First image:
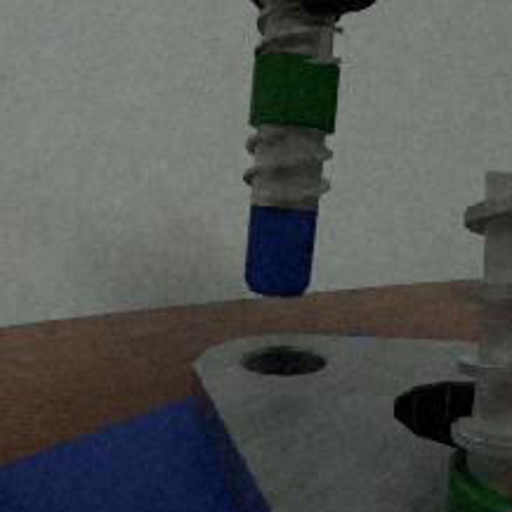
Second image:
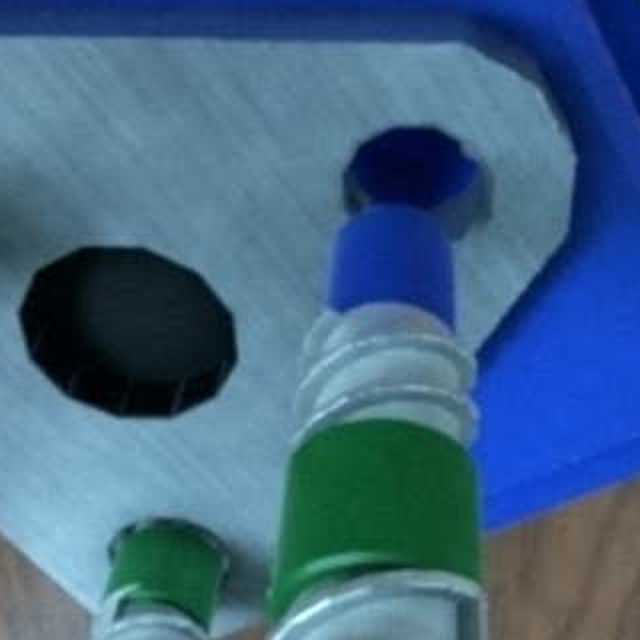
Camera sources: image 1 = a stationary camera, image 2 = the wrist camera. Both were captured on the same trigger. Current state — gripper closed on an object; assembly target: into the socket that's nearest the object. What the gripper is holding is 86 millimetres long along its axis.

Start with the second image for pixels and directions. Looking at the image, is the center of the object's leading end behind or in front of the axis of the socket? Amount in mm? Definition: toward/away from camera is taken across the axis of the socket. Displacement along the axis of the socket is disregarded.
3 mm in front

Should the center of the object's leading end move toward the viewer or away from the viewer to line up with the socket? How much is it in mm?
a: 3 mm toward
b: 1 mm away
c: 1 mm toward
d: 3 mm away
d

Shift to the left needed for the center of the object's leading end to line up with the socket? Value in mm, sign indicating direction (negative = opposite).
-3

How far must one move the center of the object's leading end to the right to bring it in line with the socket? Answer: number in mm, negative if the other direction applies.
3

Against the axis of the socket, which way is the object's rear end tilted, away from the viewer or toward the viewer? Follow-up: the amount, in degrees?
8° away

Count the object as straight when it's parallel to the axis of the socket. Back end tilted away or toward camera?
away

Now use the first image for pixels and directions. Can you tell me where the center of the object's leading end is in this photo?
(275, 292)

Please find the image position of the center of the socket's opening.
(285, 359)

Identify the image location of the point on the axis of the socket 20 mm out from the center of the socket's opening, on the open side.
(283, 281)

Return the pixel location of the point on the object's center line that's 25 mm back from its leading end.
(286, 187)

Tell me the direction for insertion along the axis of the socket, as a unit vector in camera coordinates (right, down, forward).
[0.05, 0.95, 0.32]

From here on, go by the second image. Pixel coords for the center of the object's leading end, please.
(393, 242)

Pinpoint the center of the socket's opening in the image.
(413, 196)

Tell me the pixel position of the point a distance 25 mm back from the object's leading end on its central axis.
(387, 382)

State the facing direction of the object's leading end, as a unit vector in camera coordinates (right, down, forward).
[0.01, -0.69, 0.73]

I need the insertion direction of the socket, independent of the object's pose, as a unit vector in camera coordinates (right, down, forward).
[0.00, -0.58, 0.81]

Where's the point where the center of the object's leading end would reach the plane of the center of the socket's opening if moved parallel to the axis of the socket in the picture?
(396, 178)

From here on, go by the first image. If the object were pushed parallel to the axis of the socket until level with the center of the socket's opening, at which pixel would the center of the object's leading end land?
(277, 364)
